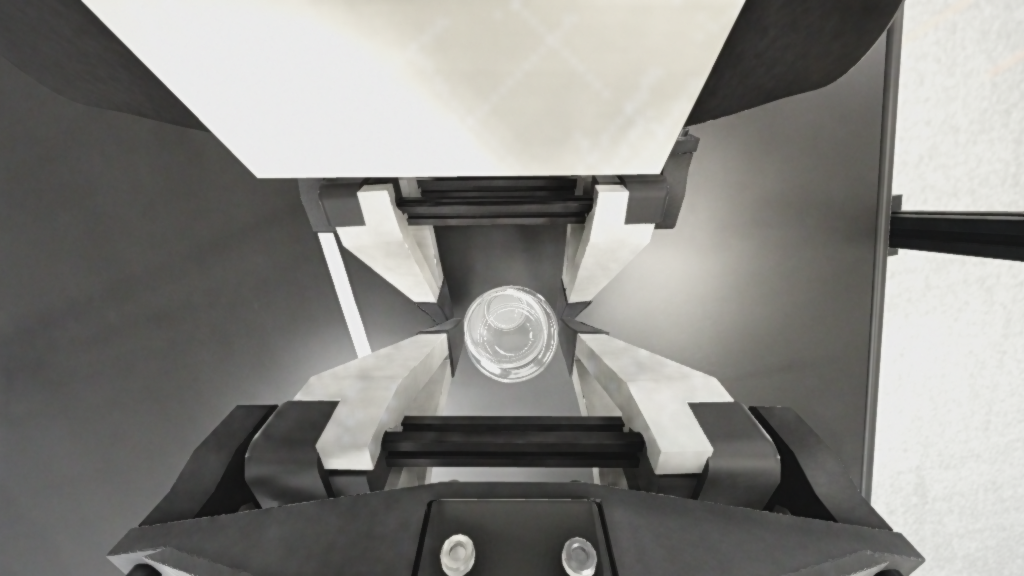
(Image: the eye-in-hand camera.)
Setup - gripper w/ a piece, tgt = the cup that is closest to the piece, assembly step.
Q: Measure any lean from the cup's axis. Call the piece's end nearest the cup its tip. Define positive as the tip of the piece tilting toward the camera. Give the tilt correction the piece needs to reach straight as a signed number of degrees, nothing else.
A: 13.1
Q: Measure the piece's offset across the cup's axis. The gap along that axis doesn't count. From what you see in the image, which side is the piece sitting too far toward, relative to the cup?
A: The right
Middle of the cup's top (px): (505, 329)
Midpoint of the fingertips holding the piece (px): (511, 335)
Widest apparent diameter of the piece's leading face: 97 px
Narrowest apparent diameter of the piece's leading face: 94 px
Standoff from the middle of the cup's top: 6 mm
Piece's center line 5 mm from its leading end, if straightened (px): (511, 337)
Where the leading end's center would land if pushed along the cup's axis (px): (511, 329)
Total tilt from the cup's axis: 13.1 degrees
